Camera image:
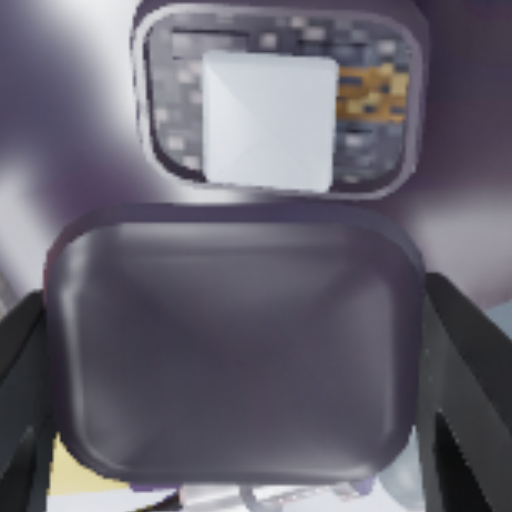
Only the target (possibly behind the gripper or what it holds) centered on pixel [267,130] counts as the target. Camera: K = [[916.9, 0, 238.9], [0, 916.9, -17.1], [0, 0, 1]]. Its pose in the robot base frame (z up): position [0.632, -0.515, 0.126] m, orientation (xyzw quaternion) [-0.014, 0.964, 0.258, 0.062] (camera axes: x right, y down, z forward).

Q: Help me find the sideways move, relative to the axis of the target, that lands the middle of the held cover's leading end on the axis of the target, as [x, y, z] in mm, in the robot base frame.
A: [0.1, 0.4, 0.0]

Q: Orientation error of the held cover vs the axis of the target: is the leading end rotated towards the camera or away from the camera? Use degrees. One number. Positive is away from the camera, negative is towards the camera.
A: 15.0

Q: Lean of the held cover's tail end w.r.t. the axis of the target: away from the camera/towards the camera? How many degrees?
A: Towards, 15.0 degrees

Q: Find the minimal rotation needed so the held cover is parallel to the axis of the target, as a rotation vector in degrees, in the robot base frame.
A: [-14, 7, 0]

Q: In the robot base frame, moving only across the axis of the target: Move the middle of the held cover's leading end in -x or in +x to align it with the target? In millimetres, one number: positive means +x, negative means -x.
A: 0.1

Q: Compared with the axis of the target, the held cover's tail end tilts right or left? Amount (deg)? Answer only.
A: Right, 5.1 degrees

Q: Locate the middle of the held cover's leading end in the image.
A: [234, 341]

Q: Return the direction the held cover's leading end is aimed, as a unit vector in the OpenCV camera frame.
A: [0.01, -0.27, 0.96]

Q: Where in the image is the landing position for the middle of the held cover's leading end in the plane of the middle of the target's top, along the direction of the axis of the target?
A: [268, 128]

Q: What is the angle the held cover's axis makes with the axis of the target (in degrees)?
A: 15.8 degrees
